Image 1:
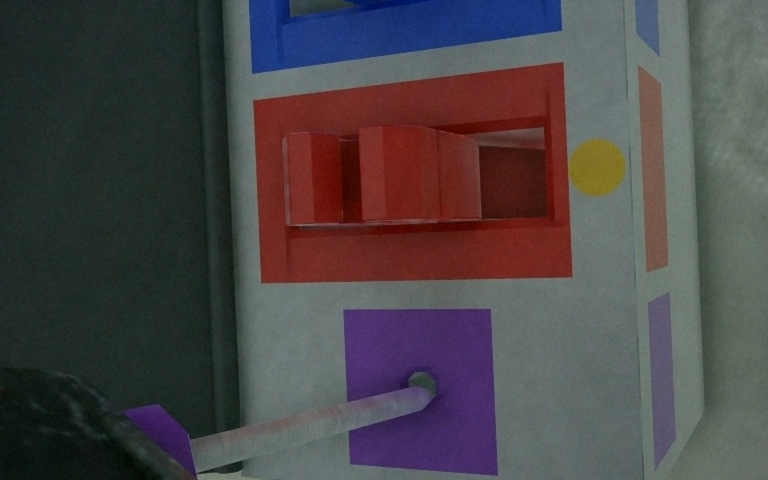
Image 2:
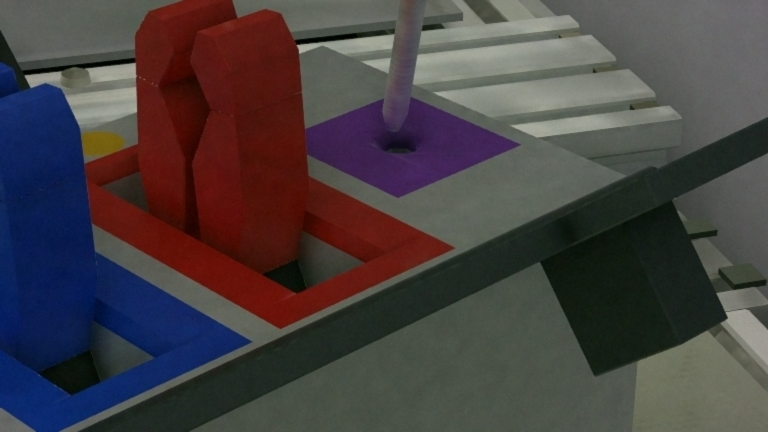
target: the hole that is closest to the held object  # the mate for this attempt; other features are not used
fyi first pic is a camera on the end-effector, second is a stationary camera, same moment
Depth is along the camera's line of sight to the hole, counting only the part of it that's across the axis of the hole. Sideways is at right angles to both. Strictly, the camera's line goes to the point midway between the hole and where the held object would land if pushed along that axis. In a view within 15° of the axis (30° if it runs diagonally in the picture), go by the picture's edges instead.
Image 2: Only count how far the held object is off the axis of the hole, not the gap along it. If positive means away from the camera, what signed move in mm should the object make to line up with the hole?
-3 mm
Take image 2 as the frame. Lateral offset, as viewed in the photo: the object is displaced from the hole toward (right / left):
Left
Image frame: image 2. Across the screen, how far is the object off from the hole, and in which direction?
1 mm to the left
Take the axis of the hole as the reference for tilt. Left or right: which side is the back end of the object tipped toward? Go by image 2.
Right
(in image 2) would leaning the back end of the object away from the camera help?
yes
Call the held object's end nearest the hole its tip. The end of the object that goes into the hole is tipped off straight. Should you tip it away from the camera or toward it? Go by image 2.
toward
